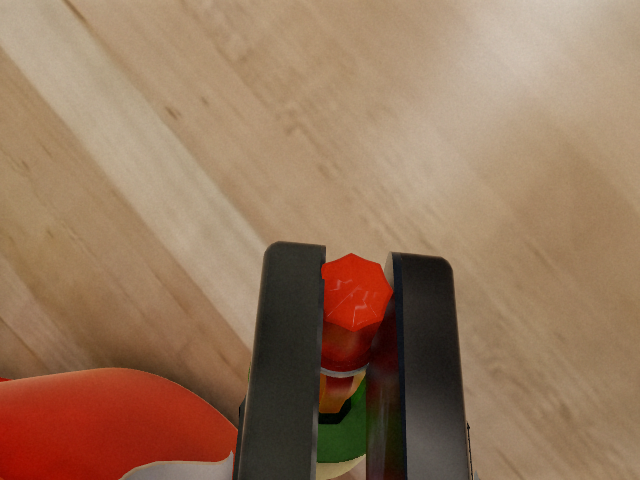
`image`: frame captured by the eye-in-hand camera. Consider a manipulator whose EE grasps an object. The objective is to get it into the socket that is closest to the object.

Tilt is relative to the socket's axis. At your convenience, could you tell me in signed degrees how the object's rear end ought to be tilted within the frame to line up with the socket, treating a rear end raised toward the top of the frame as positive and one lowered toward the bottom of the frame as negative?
+2°
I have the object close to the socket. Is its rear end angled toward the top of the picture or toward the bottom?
Bottom
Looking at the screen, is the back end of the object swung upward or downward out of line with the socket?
downward
